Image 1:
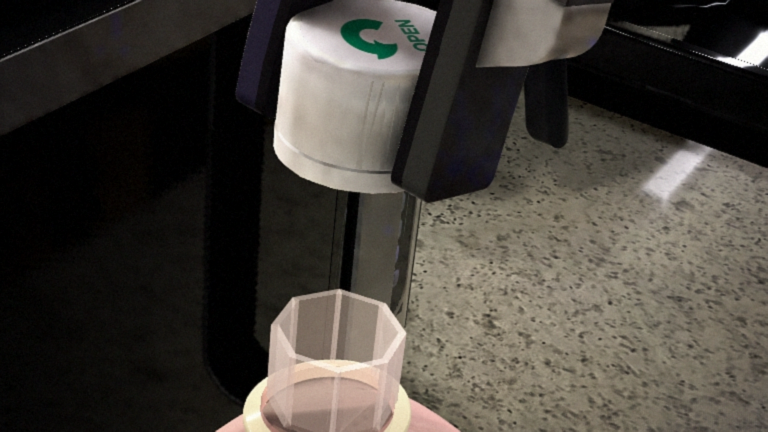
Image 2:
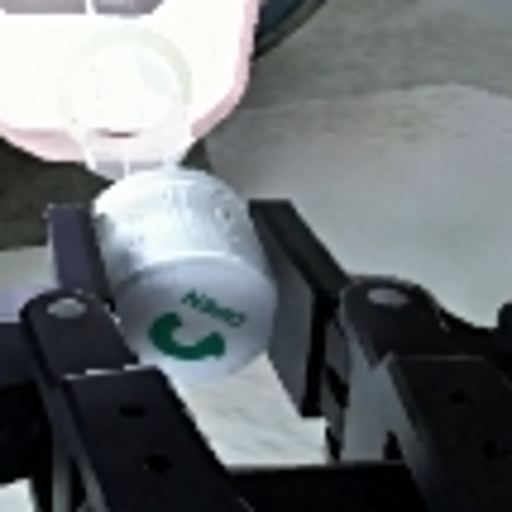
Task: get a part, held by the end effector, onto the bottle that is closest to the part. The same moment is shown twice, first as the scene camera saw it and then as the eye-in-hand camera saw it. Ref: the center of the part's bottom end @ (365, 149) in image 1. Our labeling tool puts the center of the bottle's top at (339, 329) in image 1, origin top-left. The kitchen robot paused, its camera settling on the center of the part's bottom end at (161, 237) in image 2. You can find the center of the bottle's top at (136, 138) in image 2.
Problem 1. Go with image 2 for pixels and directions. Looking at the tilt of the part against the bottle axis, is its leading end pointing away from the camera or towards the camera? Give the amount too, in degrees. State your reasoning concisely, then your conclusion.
Leading end at (161, 237)
20 mm back along its center line: (181, 313)
If it were straight, that would be at (179, 311)
The difference has a component of 1.7 px away from the camera
At about 4.54 px/mm, that's 1.7 / 4.54 = 0.4 mm
Its rear end leans asin(0.4 / 20) = 1° that way, so its leading end points towards the camera
So: 1° towards
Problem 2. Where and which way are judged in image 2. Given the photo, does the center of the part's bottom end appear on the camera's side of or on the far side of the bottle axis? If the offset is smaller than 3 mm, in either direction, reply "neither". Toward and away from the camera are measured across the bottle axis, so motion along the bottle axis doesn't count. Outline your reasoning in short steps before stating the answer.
Image 2: leading end at (161, 237), bottle at (136, 138)
Image 1: leading end at (365, 149), bottle at (339, 329)
Let g be the gap along the axis, d the offset away from image 2's camera, and s the offset to the right in image 2
s ≈ 0.5 mm
In image 2 it looks 18.6 mm out along the axis: 0.53 g + 0.85 d = 18.6
In image 1 it looks 31.3 mm out along the axis: 0.79 g - 0.56 d - 0.25 s = 31.3
Solving: g = 38.3 mm, d = -2.0 mm
So: neither
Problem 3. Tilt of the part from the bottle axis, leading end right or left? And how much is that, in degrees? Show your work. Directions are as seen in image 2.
Leading end at (161, 237)
20 mm back along its center line: (181, 313)
If it were straight, that would be at (179, 311)
The difference has a component of 1.9 px right
At about 6.19 px/mm, that's 1.9 / 6.19 = 0.3 mm
Its rear end leans asin(0.3 / 20) = 1° that way, so its leading end points left
So: 1° left
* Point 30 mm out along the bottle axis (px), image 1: (353, 194)
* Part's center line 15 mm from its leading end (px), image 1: (373, 73)
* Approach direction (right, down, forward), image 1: [-0.10, 0.84, 0.54]
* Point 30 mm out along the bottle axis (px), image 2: (155, 220)
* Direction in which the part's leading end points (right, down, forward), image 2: [-0.05, -0.56, 0.83]
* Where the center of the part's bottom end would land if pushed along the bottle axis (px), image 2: (136, 130)
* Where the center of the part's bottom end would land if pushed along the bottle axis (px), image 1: (346, 324)
